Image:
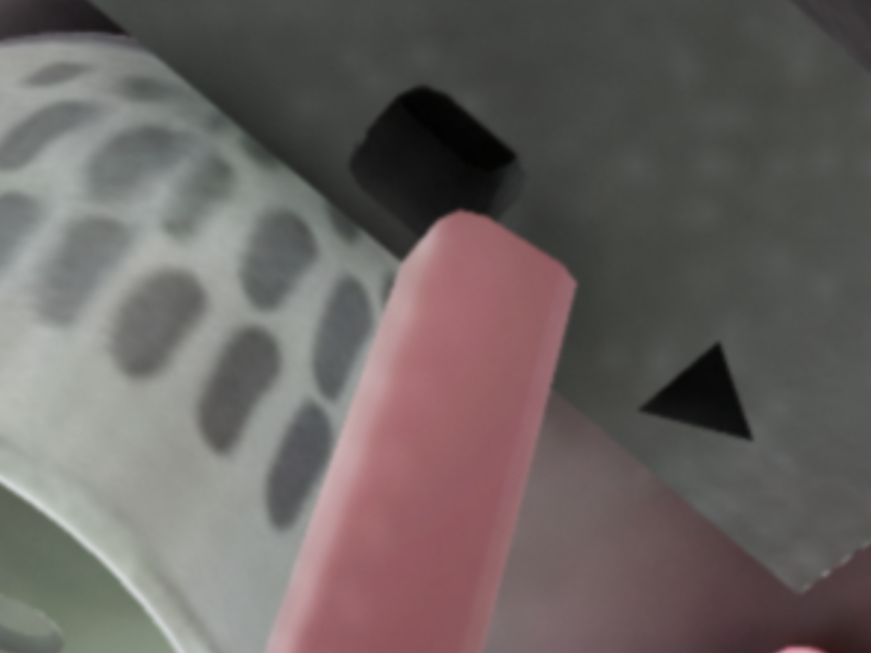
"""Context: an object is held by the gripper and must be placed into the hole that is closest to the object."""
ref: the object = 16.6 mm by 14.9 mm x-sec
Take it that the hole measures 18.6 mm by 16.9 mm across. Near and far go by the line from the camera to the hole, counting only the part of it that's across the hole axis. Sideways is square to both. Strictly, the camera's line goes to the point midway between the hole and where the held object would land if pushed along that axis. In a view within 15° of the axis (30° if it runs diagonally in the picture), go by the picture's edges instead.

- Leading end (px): (485,283)
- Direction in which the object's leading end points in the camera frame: [0.24, -0.70, 0.67]
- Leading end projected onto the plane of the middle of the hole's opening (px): (541,159)
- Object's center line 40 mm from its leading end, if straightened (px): (387,502)
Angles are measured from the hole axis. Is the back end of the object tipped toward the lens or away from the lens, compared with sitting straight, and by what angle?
Away from the lens, 9°
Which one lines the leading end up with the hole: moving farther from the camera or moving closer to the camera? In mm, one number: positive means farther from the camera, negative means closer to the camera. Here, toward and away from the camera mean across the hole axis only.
8
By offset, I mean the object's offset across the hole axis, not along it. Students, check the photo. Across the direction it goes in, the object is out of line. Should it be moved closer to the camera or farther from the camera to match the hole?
Farther
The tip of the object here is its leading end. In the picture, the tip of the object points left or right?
left
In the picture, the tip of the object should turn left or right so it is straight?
right
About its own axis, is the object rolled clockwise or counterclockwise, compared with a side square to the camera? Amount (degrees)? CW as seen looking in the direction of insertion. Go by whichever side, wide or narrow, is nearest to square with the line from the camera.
Clockwise, 20°
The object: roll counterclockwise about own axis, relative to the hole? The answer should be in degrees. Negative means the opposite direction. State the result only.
5
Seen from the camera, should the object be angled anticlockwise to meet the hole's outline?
No
